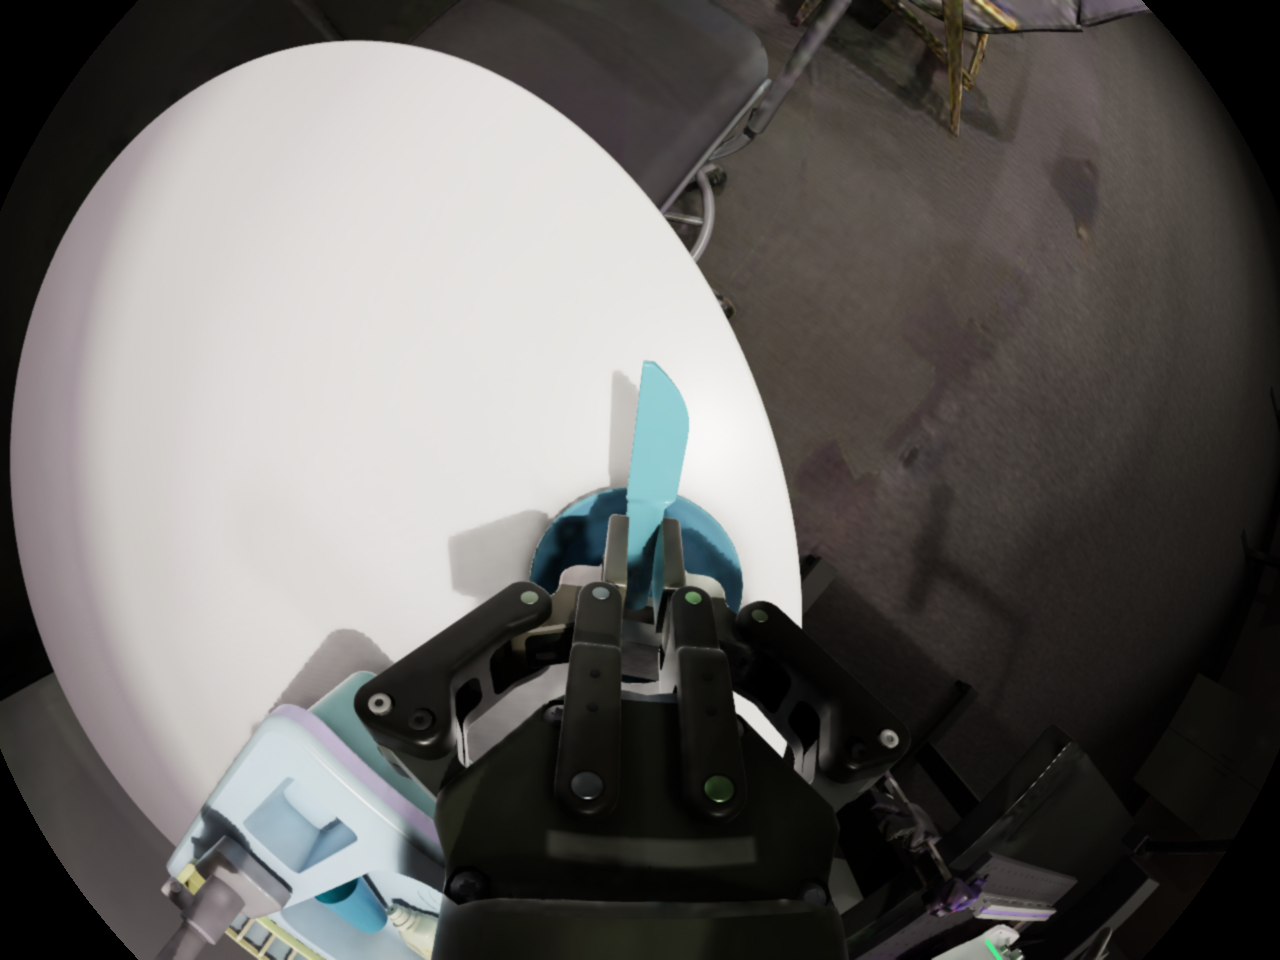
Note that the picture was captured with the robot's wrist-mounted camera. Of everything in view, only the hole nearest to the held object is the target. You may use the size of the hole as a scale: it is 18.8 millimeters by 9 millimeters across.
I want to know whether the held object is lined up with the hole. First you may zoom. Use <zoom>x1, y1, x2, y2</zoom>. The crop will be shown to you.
<zoom>560, 530, 690, 660</zoom>
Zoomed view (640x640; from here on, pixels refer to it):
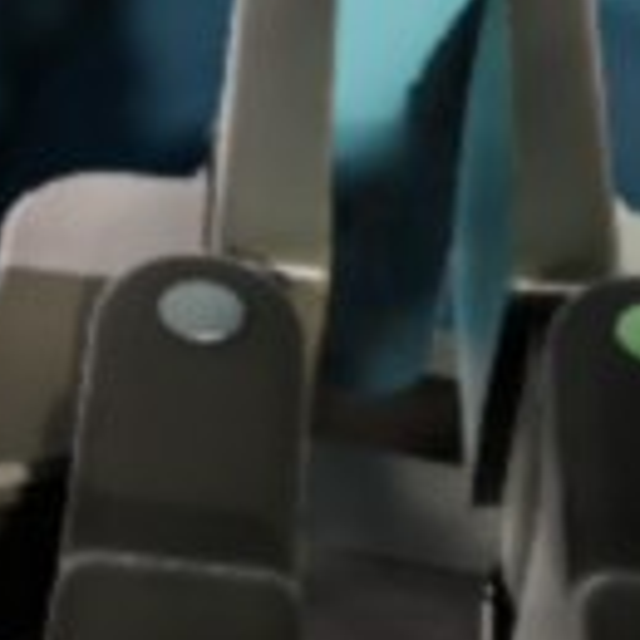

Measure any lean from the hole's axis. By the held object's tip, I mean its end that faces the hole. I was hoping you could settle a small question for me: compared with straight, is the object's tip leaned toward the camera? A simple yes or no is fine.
Yes

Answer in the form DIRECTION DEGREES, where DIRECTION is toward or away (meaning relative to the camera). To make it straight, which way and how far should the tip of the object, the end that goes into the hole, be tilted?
away 6

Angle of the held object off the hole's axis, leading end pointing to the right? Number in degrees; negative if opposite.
1

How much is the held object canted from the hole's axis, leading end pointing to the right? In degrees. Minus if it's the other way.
1

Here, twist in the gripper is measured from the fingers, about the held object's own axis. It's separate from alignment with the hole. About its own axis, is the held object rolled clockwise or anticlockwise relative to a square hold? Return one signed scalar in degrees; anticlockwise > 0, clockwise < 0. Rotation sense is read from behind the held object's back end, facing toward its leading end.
-7

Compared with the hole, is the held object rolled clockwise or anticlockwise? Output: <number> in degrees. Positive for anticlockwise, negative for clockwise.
0

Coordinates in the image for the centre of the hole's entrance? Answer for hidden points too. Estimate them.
[370, 406]

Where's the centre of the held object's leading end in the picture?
[348, 382]

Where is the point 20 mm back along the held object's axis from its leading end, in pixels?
[373, 217]

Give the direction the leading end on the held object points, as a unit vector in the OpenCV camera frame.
[-0.11, 0.82, 0.55]

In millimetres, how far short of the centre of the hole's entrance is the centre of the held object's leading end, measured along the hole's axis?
2.9 mm

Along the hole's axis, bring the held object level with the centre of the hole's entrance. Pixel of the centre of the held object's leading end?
[345, 402]
